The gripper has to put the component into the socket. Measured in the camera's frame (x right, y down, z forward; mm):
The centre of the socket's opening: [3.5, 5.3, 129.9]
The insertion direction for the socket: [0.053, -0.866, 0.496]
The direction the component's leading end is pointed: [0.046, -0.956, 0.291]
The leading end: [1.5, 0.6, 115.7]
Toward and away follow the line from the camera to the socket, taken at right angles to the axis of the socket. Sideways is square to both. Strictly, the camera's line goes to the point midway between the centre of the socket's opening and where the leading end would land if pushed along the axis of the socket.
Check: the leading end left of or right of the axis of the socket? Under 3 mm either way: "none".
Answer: none
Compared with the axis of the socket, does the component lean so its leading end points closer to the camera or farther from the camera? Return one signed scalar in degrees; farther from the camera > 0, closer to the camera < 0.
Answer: -13
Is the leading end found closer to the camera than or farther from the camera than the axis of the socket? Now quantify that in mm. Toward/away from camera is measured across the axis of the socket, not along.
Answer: 14.7 mm closer
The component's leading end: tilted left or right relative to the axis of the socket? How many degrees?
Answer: 0°
